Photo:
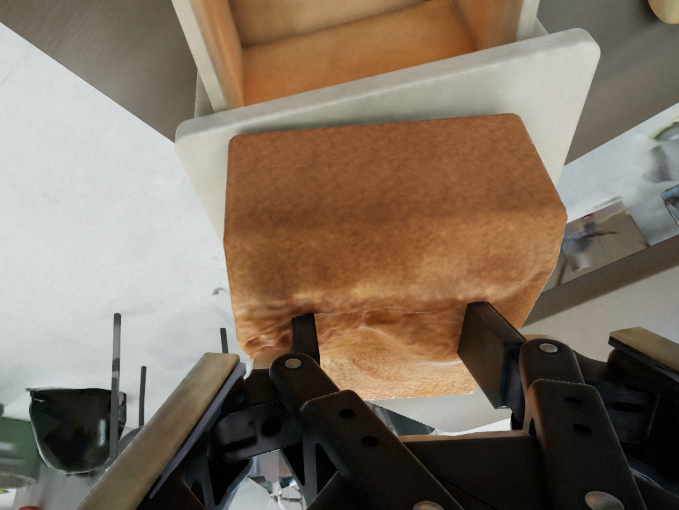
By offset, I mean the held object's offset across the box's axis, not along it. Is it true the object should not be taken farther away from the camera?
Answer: No

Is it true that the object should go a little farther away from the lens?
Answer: Yes

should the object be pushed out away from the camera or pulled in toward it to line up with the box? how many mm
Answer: pushed out away from the camera, 15.3 mm

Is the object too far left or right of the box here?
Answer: left

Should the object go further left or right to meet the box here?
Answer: right

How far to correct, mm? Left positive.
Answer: -9.1 mm

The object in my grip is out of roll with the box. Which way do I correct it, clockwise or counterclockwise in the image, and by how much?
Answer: Counterclockwise, by 9°.

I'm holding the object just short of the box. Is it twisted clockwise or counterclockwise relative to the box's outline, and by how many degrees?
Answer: Clockwise, 9 degrees.
